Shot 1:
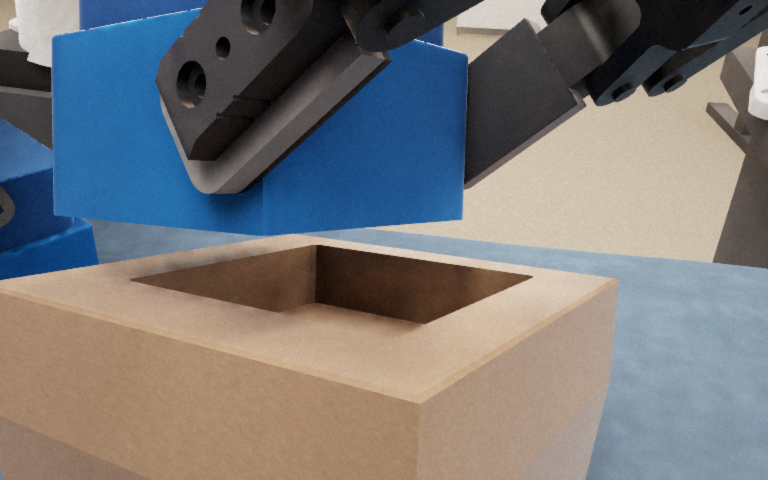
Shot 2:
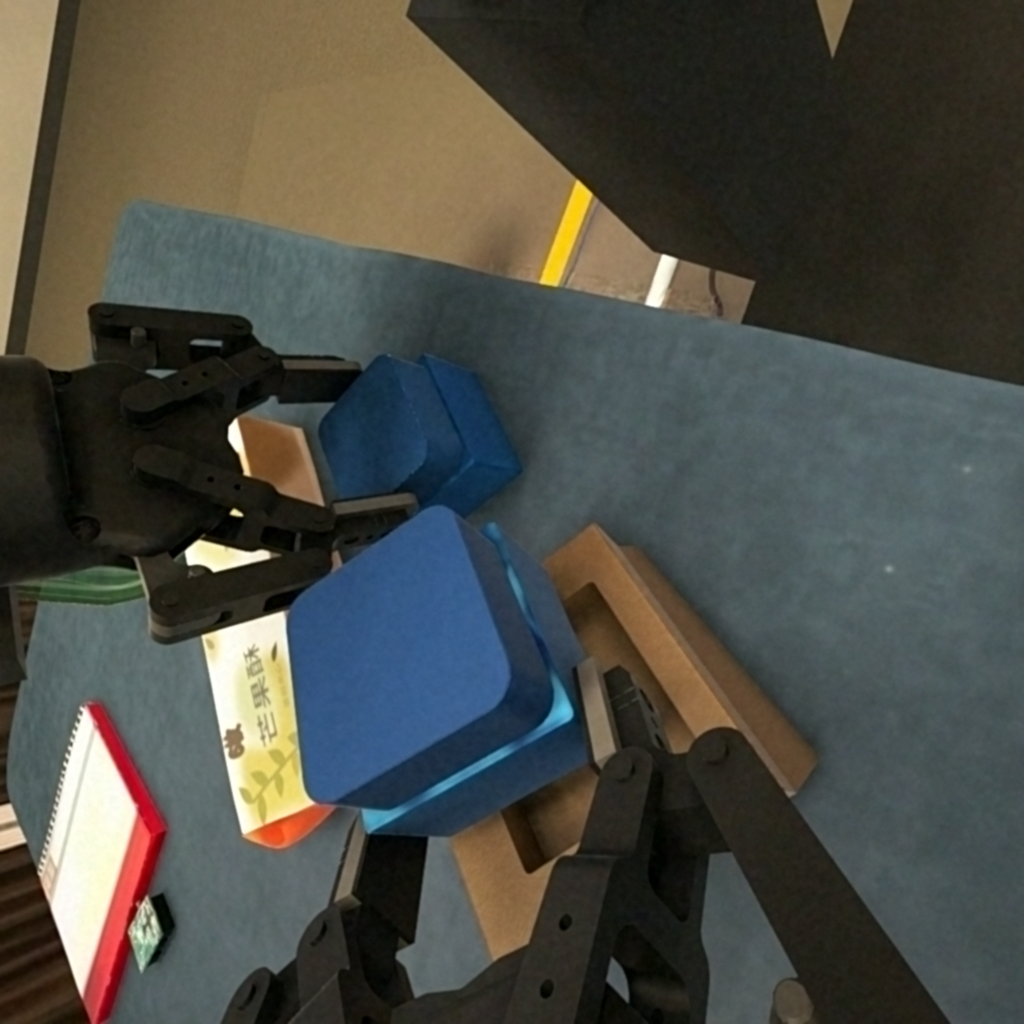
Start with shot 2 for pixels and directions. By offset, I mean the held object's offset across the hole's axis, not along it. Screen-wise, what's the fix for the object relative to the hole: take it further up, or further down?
Take it further down on the screen.

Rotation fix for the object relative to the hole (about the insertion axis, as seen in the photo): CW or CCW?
CCW

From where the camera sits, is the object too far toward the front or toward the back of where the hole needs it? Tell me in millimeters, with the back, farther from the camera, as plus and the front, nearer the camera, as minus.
+17.3 mm

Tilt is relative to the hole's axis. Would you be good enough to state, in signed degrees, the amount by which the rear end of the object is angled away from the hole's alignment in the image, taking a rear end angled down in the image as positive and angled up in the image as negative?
-3°

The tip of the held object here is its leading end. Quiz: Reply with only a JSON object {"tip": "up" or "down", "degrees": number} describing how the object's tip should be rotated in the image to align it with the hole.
{"tip": "up", "degrees": 3}

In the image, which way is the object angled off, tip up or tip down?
Tip down
